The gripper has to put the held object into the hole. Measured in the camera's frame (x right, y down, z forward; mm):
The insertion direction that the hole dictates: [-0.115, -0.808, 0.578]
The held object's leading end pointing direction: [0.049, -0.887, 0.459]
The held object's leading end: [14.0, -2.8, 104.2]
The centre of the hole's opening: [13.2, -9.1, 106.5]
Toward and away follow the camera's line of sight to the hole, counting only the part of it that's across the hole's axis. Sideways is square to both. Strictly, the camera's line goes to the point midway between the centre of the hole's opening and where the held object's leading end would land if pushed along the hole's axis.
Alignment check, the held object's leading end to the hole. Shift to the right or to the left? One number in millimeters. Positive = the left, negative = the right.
0

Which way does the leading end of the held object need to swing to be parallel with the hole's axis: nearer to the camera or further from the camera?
further

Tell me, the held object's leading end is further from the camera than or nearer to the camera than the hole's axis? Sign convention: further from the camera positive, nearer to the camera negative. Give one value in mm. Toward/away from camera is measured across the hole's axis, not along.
2

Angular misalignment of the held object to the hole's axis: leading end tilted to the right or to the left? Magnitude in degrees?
11.1° right
